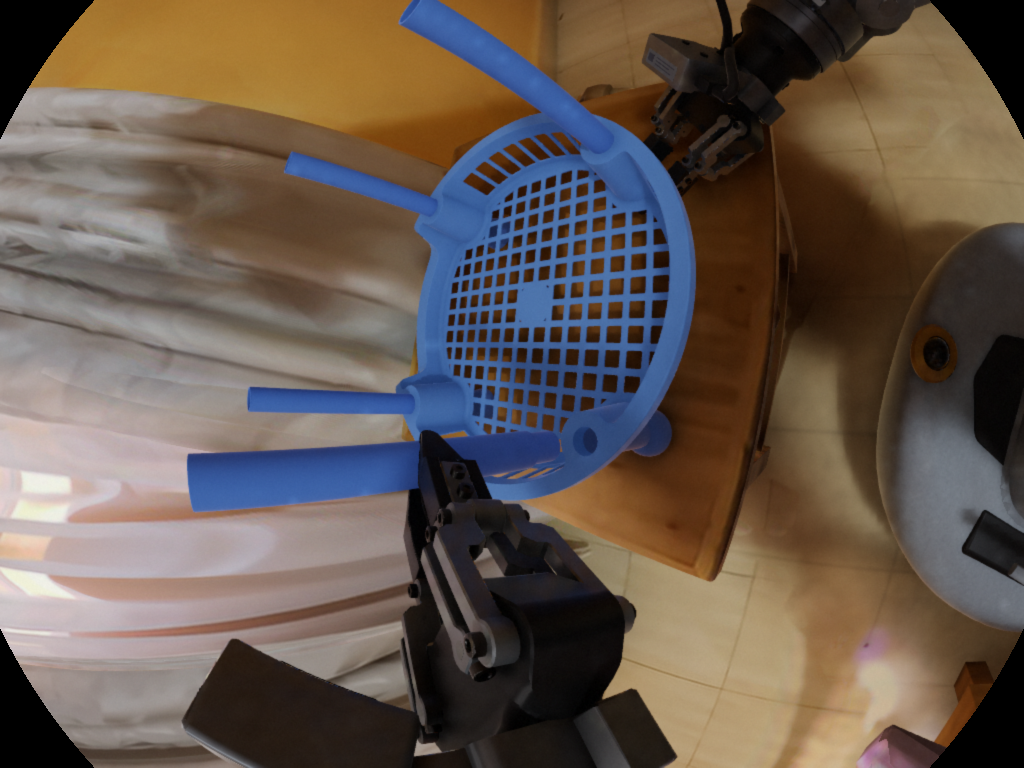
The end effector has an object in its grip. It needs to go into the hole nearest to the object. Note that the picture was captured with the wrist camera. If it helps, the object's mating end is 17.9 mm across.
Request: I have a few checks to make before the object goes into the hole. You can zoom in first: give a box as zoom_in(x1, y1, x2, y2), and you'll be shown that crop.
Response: zoom_in(440, 320, 660, 540)
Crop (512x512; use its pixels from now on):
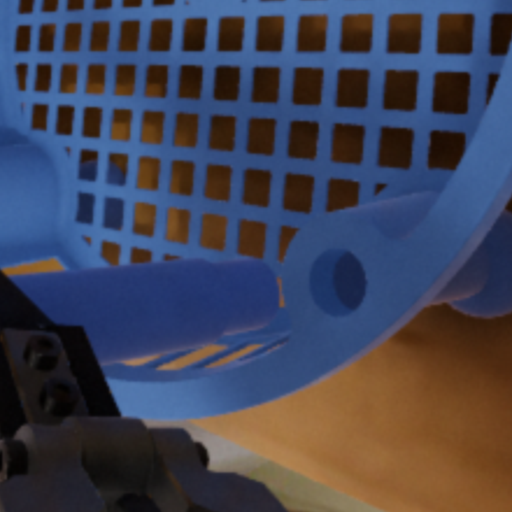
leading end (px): (255, 292)
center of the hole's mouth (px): (337, 282)
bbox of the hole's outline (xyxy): [309, 248, 365, 316]
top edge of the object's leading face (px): (251, 257)
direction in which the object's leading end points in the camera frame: [0.74, 0.01, 0.67]
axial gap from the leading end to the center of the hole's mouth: 29.5 mm
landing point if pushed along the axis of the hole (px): (322, 285)
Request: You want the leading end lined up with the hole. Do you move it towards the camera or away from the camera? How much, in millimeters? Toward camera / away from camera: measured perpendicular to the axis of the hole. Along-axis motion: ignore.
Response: towards, 5.1 mm
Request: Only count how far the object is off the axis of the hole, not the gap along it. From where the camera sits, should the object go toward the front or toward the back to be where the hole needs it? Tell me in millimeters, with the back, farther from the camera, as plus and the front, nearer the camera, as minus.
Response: -5.1 mm
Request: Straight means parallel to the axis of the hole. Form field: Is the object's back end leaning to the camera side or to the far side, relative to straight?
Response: The back end leans 4° to the far side.
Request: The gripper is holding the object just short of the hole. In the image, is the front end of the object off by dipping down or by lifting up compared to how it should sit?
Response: up
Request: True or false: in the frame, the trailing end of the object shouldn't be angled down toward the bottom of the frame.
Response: True
